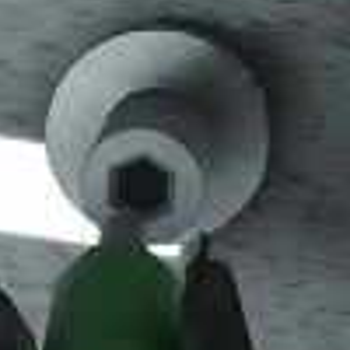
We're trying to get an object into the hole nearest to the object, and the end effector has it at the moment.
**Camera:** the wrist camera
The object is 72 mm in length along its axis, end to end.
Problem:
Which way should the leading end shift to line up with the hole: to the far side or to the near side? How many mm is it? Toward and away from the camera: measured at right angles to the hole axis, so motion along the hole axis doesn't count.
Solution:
far side, 1.5 mm
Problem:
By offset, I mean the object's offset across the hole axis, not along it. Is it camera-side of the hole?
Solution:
Yes.
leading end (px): (122, 219)
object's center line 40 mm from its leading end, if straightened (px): (89, 326)
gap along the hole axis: 22.5 mm
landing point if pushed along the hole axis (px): (135, 178)
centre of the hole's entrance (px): (141, 188)
